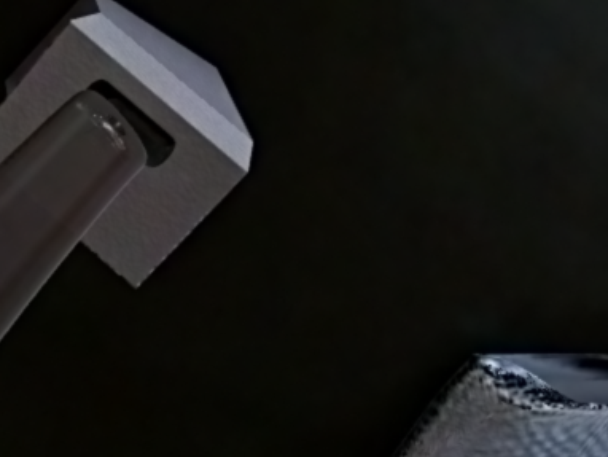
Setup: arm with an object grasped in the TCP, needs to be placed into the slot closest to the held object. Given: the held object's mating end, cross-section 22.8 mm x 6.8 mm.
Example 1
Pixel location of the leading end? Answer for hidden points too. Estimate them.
(115, 125)
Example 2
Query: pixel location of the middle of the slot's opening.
(126, 123)
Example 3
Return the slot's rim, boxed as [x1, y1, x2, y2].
[73, 74, 181, 173]
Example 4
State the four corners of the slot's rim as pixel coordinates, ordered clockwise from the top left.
(99, 74), (181, 144), (154, 173), (73, 103)
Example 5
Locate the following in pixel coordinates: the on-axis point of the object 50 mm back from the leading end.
(64, 176)
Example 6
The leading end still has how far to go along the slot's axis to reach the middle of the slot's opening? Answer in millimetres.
Hard to tell when looking along the axis: roughly 0 to 17 mm. A look from the side would settle it.
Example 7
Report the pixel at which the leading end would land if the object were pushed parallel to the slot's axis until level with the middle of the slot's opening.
(117, 123)
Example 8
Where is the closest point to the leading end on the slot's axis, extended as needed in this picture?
(125, 125)
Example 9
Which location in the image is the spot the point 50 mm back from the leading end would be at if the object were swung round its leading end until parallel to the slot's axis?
(81, 157)
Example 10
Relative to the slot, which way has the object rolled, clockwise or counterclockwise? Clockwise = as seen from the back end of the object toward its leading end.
Clockwise
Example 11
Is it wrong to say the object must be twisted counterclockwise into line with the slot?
No
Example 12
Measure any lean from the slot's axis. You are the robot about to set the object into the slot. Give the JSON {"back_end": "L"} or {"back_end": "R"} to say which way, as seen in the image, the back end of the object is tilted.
{"back_end": "L"}
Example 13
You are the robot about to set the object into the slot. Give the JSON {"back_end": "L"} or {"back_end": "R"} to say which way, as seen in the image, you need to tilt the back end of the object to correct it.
{"back_end": "R"}
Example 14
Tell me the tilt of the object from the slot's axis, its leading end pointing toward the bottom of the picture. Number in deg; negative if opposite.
-5
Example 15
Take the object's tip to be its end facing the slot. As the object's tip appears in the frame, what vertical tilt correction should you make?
Tip tilted down
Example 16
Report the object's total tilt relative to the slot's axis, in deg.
6°
